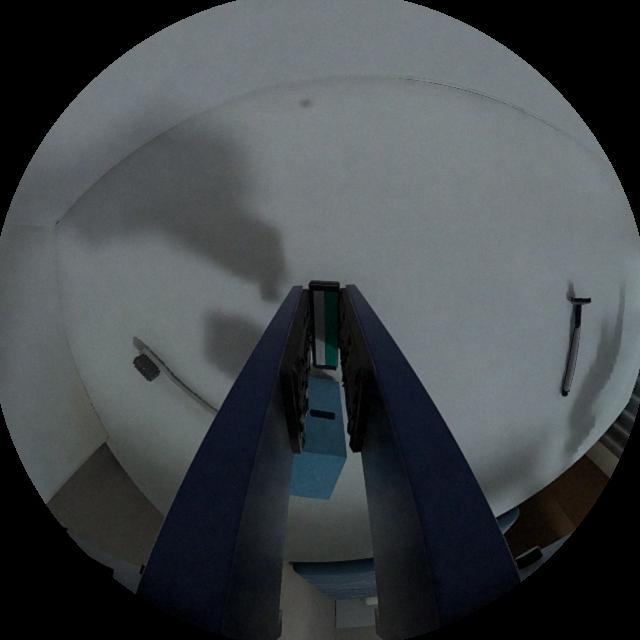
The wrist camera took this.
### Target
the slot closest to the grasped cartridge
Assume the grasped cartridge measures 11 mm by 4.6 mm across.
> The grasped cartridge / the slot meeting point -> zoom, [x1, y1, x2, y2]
[210, 270, 430, 490]
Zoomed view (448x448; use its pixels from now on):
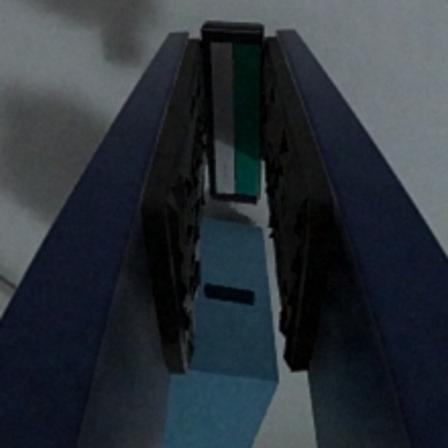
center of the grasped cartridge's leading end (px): (235, 196)
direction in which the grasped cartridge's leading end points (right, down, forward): [0.03, 0.87, 0.49]
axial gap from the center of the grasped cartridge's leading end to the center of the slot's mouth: 24 mm
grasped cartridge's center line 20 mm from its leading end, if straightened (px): (254, 107)
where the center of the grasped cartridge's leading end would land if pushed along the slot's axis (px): (214, 287)
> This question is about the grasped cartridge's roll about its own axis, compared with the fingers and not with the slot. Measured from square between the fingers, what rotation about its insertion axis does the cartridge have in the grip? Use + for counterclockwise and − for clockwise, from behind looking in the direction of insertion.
-12°
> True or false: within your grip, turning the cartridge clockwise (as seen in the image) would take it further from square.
True
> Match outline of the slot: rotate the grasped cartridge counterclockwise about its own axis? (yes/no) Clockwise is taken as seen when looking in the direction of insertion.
yes
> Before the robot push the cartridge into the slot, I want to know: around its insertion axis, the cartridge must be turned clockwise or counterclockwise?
Counterclockwise
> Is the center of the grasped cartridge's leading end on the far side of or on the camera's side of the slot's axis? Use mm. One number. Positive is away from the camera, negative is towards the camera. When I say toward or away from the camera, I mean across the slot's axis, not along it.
1
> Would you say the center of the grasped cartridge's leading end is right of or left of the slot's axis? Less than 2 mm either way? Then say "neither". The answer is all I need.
left
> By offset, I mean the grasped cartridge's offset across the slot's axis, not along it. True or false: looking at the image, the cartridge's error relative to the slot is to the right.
False
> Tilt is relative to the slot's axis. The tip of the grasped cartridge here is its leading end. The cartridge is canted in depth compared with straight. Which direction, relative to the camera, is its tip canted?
Away from the camera
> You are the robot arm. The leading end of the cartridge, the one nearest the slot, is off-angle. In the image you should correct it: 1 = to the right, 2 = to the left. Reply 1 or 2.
2
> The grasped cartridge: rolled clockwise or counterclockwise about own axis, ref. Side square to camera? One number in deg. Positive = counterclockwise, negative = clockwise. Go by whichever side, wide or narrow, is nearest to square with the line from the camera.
-11
